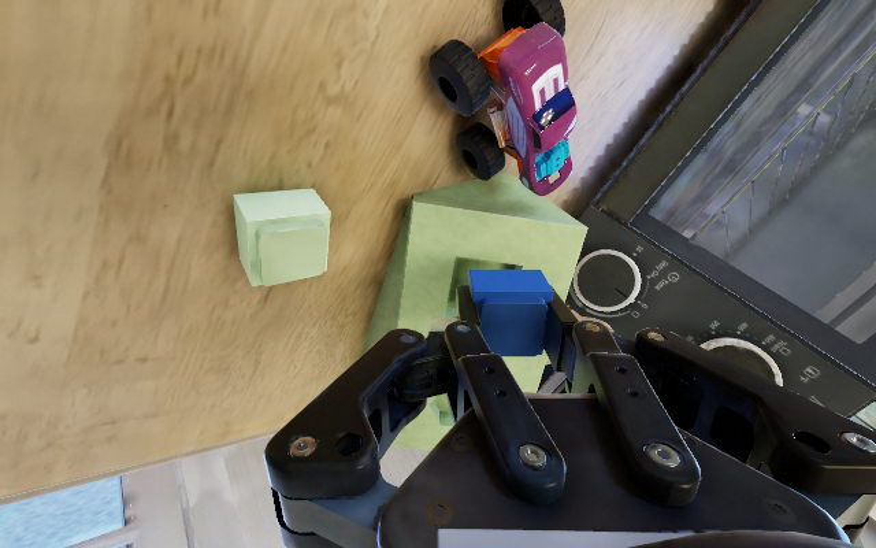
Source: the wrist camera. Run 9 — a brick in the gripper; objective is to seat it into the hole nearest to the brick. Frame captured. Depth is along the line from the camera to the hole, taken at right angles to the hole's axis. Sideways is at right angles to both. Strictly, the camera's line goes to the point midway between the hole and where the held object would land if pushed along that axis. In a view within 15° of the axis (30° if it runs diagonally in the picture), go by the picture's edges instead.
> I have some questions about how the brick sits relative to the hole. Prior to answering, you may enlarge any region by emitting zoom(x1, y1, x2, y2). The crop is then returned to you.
zoom(410, 200, 580, 370)
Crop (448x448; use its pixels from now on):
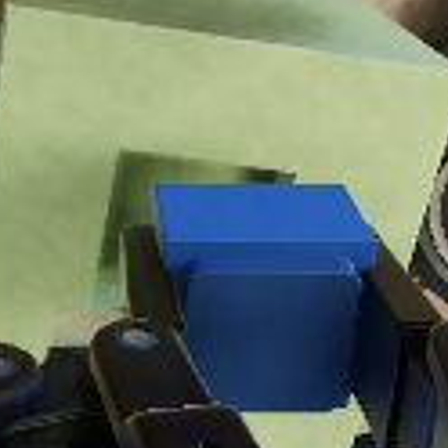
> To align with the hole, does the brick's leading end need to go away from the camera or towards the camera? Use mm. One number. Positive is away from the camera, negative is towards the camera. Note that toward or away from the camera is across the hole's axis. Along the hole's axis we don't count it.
5.3
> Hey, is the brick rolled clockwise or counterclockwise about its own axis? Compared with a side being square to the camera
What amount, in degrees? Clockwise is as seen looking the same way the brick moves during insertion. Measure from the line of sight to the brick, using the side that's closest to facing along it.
20° clockwise
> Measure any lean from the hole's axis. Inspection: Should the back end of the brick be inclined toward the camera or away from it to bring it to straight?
The back end should be inclined 5° toward the camera.
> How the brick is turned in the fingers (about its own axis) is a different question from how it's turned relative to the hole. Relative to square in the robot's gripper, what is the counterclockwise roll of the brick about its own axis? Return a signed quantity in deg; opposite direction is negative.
0
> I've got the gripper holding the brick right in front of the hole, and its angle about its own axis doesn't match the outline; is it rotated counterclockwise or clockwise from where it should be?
It's rotated 8° counterclockwise from where it should be.
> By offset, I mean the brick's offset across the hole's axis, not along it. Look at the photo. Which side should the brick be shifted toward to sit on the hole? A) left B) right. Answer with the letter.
A
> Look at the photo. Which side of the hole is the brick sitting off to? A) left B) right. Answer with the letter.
B
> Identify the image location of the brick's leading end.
(241, 265)
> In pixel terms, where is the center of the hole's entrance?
(190, 242)
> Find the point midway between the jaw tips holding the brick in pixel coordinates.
(241, 276)
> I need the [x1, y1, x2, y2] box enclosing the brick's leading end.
[145, 182, 344, 341]
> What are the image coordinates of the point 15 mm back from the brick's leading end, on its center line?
(256, 313)
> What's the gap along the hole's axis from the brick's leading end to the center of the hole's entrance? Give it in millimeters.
25.7 mm
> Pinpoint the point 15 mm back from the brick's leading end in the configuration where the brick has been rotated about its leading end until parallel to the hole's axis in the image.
(257, 306)
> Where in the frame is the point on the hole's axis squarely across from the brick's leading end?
(208, 303)
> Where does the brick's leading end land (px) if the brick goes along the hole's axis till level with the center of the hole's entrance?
(218, 208)
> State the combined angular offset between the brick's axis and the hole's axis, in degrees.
5
